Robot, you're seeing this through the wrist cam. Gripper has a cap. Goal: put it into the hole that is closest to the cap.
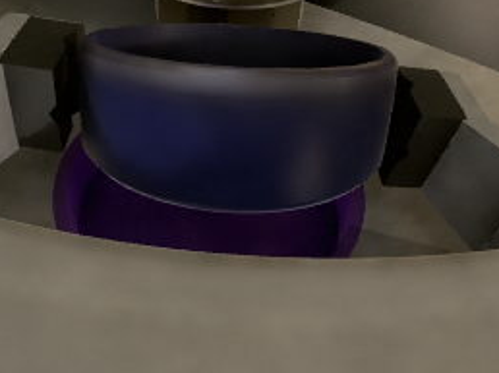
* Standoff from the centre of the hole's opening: 11.2 mm
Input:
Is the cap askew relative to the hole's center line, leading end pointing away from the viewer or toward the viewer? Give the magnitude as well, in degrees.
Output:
Toward, 24.1°
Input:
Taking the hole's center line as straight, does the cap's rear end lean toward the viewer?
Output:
No
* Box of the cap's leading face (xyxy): [85, 103, 378, 217]
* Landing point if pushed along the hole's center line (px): (230, 180)
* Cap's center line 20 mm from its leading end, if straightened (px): (238, 56)
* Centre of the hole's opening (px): (209, 176)
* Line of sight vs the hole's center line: 40.2°
